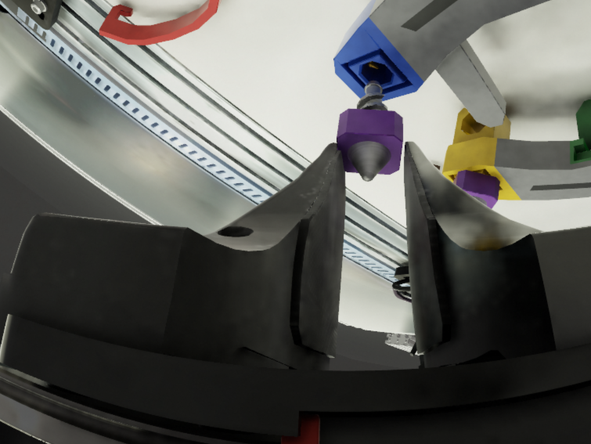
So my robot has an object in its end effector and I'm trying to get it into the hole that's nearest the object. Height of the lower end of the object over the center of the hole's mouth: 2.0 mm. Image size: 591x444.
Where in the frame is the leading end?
(373, 85)
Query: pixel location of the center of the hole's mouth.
(376, 74)
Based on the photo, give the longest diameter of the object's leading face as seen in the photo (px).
16
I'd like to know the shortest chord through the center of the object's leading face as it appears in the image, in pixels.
12
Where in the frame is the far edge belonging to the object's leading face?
(371, 90)
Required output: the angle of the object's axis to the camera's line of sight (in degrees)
42
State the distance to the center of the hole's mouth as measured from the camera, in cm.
16.2 cm
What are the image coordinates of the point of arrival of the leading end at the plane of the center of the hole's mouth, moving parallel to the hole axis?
(375, 81)
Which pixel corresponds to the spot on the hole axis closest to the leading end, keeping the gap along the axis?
(374, 78)
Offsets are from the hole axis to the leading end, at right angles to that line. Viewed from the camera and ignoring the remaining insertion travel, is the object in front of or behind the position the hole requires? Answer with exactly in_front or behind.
behind
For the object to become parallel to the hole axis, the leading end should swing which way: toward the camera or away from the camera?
toward
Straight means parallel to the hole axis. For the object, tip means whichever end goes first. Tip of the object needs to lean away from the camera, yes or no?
No
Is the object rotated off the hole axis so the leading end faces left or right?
left
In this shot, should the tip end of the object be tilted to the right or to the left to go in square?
It should be tilted to the right.
